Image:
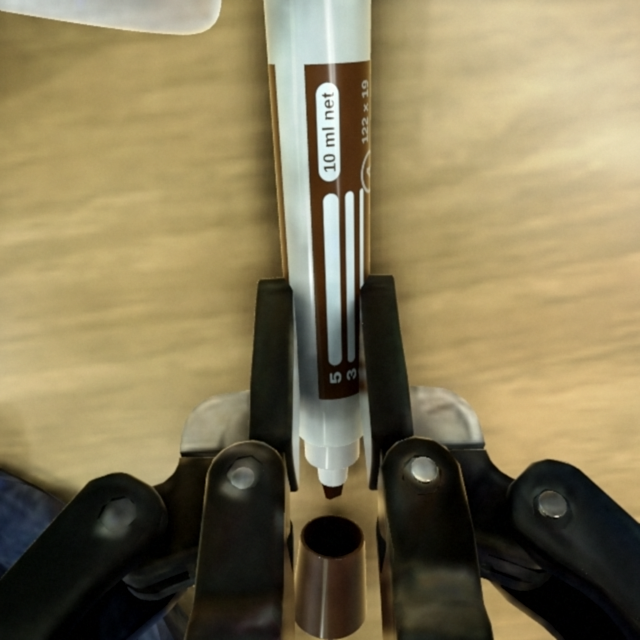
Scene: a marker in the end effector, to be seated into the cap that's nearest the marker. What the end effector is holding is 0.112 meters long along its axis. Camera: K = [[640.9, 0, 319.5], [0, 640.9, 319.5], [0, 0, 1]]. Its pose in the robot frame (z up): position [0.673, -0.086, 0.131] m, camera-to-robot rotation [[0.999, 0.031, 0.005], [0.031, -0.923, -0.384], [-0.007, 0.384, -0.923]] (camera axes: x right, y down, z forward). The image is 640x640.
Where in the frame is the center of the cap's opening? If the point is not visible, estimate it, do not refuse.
(332, 535)

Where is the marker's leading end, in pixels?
(335, 498)

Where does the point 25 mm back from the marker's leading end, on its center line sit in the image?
(332, 409)

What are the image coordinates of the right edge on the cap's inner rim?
(362, 537)

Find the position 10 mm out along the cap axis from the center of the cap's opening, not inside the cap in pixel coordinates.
(334, 501)

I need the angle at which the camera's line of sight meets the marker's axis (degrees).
50

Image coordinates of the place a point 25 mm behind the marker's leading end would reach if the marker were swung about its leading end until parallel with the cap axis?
(339, 407)

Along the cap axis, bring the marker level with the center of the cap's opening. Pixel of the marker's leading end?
(333, 524)

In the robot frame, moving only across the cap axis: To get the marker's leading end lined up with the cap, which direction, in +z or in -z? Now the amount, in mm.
4.1 mm +z

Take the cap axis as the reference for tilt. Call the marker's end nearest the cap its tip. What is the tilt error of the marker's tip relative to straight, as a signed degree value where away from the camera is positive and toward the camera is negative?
+2°

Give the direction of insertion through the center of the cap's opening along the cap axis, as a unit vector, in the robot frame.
[0.00, -1.00, 0.00]

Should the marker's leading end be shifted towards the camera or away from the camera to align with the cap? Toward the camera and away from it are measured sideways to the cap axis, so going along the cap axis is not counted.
Towards

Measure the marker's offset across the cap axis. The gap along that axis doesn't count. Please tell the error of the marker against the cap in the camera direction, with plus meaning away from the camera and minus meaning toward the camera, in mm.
+4.1 mm

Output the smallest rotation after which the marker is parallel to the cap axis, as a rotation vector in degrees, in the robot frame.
[-2, 0, -4]

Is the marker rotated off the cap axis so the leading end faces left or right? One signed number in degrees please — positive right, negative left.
+4

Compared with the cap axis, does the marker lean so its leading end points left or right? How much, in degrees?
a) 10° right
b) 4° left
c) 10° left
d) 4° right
d
